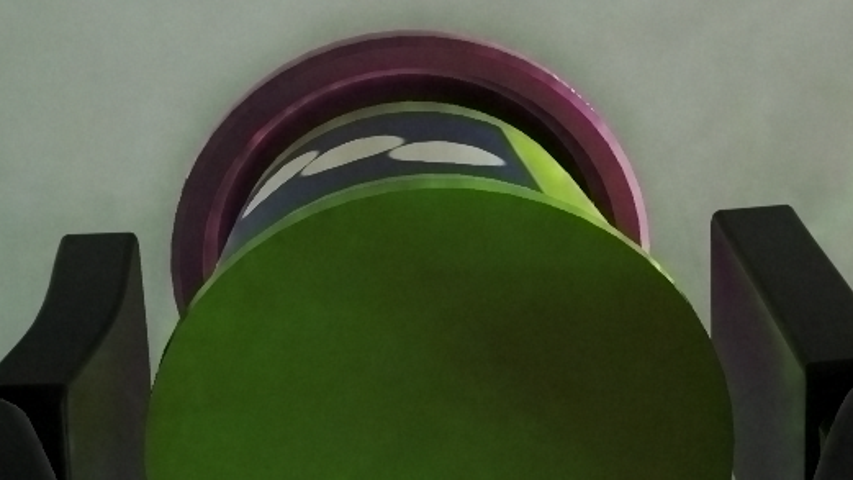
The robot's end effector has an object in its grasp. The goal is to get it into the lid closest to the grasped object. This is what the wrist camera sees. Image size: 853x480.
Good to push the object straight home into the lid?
No. Swing the object's back end 3° closer to the camera, pivoting on its leading end. Then guide it straight in.
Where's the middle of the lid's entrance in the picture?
(409, 261)
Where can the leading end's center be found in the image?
(412, 261)
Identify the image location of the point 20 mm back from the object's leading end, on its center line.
(414, 334)
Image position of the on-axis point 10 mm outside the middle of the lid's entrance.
(412, 289)
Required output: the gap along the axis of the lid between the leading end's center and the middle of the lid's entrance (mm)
2.8
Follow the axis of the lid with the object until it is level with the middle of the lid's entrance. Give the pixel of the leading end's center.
(411, 254)
